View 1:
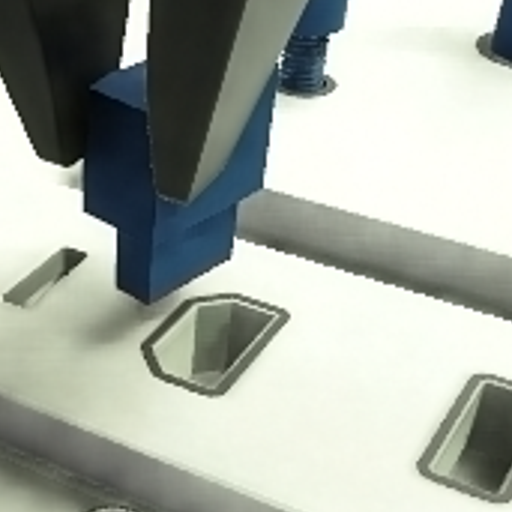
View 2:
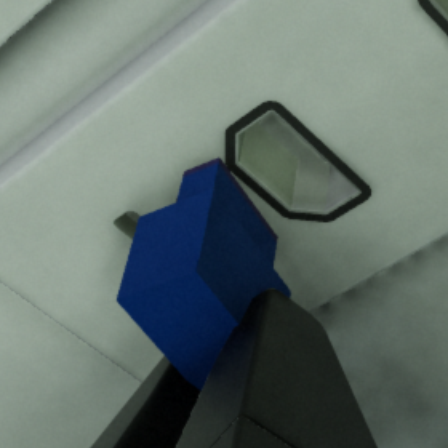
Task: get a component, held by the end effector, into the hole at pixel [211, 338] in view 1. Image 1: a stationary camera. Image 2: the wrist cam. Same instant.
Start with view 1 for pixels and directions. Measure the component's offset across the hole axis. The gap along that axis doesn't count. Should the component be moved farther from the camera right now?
No

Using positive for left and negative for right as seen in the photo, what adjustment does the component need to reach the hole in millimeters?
-6.2 mm

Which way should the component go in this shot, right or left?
It should go right.
